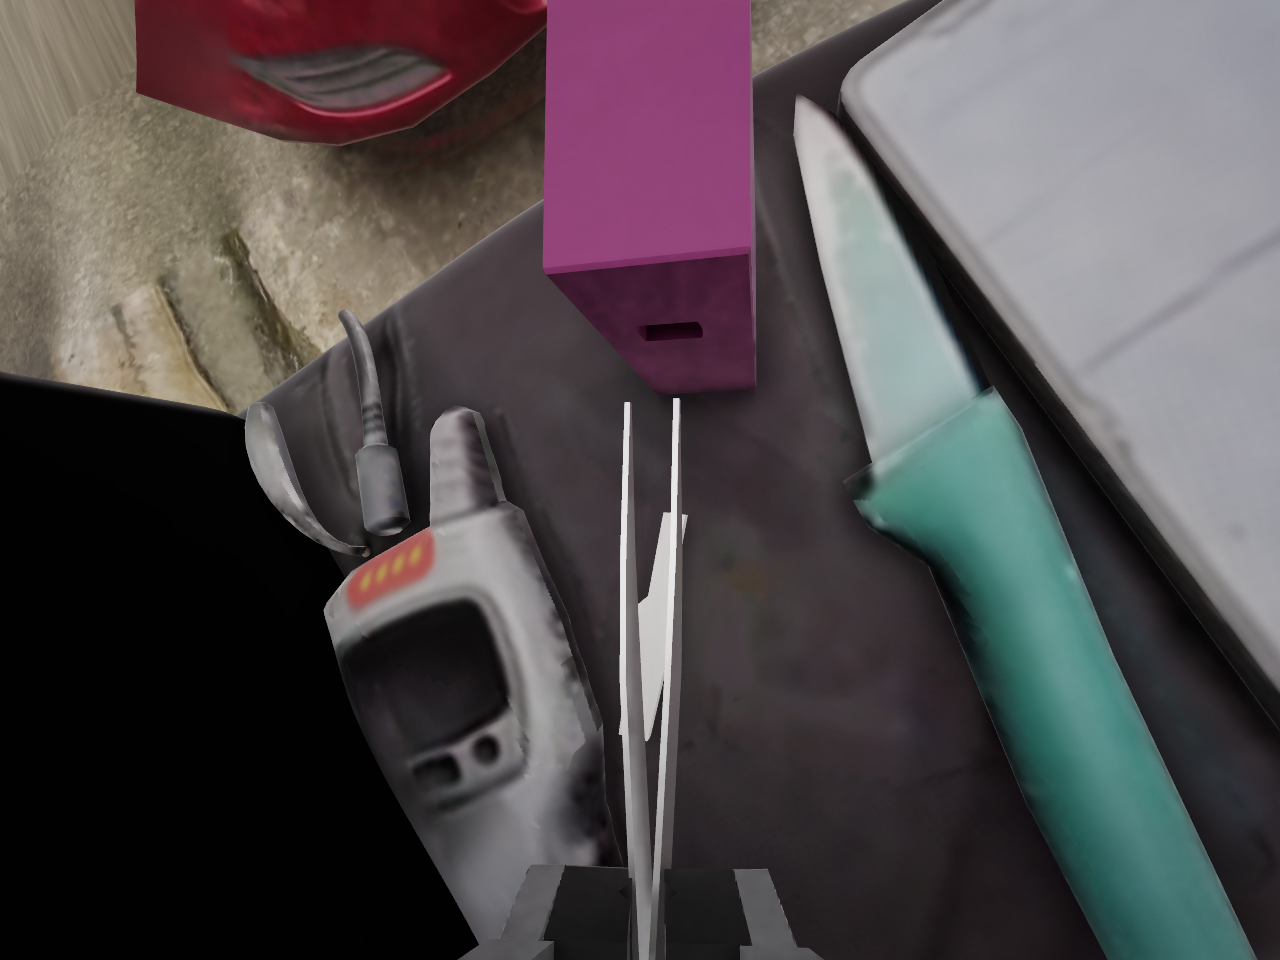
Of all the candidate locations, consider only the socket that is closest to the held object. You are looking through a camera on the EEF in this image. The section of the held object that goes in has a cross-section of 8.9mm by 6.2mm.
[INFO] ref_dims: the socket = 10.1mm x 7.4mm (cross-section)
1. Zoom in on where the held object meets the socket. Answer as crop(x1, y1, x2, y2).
crop(490, 310, 840, 660)
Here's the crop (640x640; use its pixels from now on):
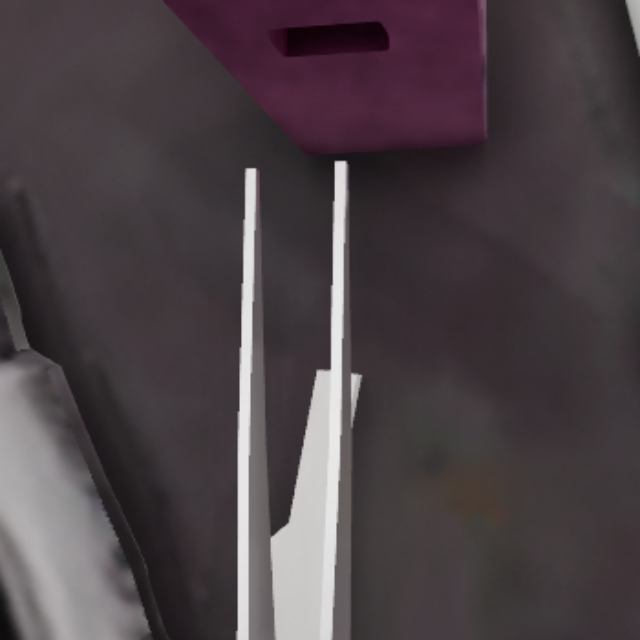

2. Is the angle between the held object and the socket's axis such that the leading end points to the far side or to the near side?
Far side

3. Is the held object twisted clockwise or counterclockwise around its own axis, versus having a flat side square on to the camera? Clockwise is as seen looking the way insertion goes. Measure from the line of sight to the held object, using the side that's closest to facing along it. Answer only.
Counterclockwise

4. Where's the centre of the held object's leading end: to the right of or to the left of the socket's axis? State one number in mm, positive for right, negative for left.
-2.8

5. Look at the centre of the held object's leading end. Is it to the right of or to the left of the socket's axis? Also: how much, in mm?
Left, 2.8 mm

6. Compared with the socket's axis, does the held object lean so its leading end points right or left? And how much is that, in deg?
0°

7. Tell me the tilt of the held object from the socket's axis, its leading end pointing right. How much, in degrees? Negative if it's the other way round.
0

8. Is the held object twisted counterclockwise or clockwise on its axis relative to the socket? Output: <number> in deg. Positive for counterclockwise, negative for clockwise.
2

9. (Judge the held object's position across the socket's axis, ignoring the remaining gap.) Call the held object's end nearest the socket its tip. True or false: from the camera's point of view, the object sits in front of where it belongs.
False

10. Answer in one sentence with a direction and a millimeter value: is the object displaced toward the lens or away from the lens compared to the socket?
It is displaced 1.9 mm away from the lens.

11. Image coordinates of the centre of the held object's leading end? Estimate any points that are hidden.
(296, 166)

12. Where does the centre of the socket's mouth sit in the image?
(330, 40)

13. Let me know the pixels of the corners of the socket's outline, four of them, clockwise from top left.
(262, 29), (383, 20), (393, 50), (282, 57)

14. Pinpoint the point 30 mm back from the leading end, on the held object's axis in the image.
(296, 516)

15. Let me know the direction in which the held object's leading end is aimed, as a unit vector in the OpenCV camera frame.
[0.00, -0.99, 0.16]

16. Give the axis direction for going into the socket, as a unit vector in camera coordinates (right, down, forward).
[0.01, -1.00, 0.05]

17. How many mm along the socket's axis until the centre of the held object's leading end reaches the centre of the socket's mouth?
10.6 mm

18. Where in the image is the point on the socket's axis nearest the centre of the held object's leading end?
(329, 162)

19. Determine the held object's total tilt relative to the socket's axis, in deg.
6°
